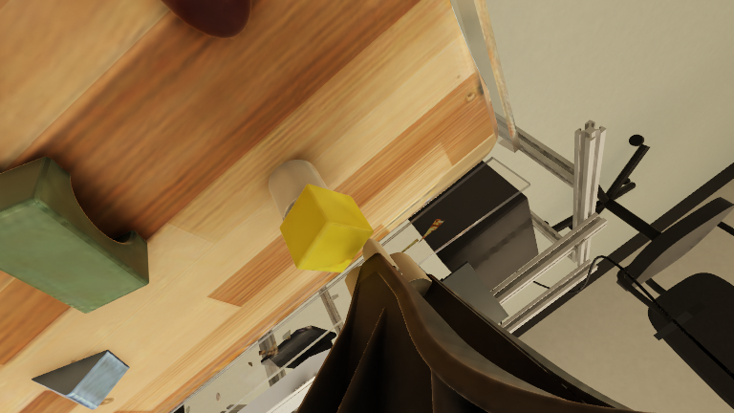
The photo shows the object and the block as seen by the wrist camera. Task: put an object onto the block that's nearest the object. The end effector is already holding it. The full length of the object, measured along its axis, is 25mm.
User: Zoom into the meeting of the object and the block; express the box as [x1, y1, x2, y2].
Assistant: [280, 100, 490, 310]
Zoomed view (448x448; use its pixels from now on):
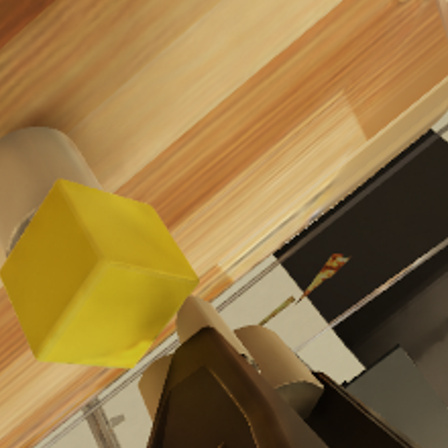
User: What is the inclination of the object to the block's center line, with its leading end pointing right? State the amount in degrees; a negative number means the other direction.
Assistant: +1
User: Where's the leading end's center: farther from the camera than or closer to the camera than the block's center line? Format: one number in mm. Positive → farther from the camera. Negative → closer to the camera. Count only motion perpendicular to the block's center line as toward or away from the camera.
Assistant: +10.4
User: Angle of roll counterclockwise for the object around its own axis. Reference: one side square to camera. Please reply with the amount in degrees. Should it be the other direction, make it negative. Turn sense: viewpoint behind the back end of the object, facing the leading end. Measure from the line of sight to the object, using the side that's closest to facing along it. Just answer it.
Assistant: +31
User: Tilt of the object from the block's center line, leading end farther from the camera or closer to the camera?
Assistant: Farther
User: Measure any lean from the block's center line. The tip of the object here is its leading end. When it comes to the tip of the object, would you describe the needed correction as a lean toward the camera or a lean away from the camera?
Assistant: Toward
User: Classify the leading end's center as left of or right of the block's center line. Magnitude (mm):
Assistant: Right, 12.1 mm
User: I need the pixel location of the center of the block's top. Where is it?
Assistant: [121, 321]
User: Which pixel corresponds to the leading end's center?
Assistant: [207, 359]
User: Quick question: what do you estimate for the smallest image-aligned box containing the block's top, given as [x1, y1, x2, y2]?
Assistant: [35, 262, 203, 371]
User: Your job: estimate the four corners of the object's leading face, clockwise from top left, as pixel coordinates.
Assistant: [188, 291], [279, 332], [226, 421], [134, 387]
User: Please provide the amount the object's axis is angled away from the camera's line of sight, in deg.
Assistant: 33°
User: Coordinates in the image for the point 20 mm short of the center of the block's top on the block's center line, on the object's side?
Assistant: [160, 393]
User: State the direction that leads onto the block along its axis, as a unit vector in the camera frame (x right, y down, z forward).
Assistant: [-0.45, -0.63, 0.63]
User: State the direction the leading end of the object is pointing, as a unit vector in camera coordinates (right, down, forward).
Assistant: [-0.27, -0.30, 0.92]
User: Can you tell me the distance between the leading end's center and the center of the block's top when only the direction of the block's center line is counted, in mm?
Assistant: 13.1 mm
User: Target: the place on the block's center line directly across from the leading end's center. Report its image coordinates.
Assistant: [146, 367]
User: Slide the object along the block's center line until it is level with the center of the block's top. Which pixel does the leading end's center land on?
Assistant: [181, 316]
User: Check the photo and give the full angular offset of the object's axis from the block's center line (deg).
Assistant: 27°
